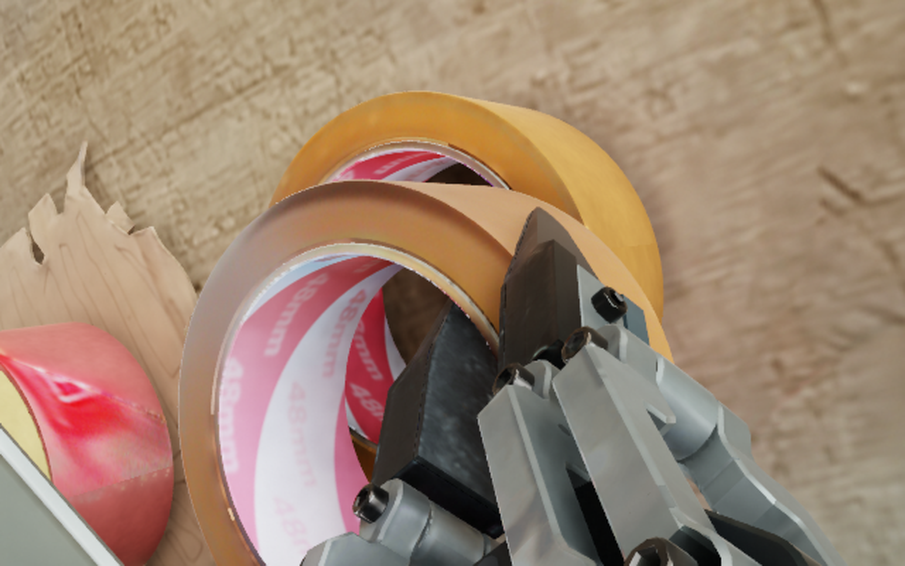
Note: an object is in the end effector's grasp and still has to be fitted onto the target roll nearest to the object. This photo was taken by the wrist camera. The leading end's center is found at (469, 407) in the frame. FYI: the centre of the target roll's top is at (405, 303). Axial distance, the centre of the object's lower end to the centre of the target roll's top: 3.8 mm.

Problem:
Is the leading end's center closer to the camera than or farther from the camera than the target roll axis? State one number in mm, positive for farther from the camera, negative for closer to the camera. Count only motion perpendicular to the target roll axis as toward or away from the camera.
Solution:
-13.3
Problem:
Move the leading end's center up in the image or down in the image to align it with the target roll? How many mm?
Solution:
up, 28.2 mm
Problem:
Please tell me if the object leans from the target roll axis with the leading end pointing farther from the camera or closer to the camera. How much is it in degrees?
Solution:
closer, 1°
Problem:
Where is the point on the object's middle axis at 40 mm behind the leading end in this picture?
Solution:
(363, 442)
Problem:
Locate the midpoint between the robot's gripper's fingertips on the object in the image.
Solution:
(513, 246)
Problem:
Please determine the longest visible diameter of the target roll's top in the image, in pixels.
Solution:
419 px
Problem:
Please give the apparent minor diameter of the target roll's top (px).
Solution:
344 px
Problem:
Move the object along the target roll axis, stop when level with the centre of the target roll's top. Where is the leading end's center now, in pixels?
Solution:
(477, 404)
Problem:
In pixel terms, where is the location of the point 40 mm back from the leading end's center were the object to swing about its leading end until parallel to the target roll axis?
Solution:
(365, 445)
